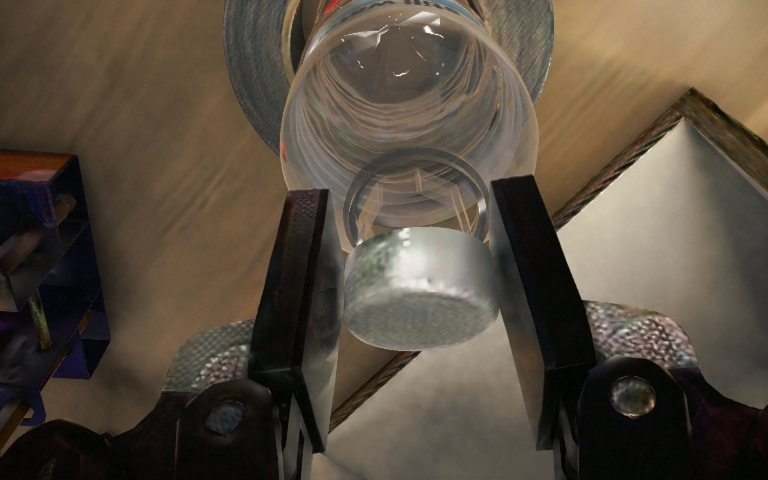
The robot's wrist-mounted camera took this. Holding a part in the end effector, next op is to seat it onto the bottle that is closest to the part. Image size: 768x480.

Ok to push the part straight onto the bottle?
Not yet. Tilt the part's rear end 28.7° nearer to the camera, pivoting on its leading end. Then guide it straight on.

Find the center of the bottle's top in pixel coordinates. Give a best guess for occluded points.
[415, 238]

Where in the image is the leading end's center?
[418, 266]

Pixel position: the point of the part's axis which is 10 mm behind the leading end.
[422, 319]

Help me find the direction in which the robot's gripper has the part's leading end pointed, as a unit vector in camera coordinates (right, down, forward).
[-0.05, -0.86, 0.51]

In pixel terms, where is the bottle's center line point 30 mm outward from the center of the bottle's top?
[424, 343]

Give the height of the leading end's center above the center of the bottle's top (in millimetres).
9.0

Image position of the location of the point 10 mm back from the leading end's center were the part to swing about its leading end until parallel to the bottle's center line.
[421, 300]

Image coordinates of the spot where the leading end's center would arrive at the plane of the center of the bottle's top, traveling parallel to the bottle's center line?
[415, 239]

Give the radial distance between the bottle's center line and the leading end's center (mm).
0.2
